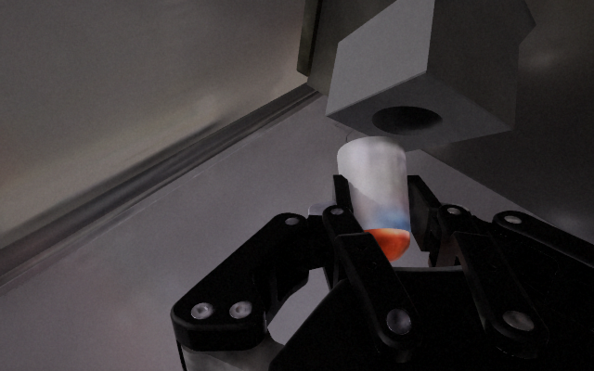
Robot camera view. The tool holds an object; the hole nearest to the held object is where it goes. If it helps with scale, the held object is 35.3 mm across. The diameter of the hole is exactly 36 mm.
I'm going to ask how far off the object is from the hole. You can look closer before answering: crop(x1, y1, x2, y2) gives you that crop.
crop(270, 80, 460, 270)
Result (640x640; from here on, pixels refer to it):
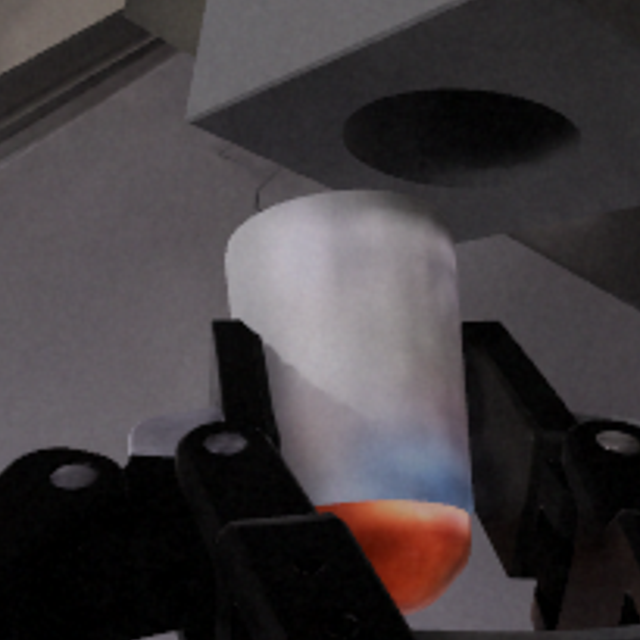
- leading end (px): [336, 242]
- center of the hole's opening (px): [457, 143]
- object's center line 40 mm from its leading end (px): [359, 488]
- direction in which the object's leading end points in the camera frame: [0.00, -0.93, 0.36]
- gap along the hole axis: 18.1 mm
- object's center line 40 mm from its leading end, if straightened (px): [298, 490]
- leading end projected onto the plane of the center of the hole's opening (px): [352, 137]
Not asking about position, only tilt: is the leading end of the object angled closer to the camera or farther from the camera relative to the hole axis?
farther
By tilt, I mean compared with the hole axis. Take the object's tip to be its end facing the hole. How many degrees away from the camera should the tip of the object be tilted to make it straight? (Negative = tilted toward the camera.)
-7°
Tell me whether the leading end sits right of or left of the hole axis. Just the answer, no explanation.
left
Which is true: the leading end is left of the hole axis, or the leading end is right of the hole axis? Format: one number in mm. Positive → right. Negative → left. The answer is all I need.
-16.3
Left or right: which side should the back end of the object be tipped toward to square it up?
Left
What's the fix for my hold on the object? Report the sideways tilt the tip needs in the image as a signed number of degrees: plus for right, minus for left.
13°
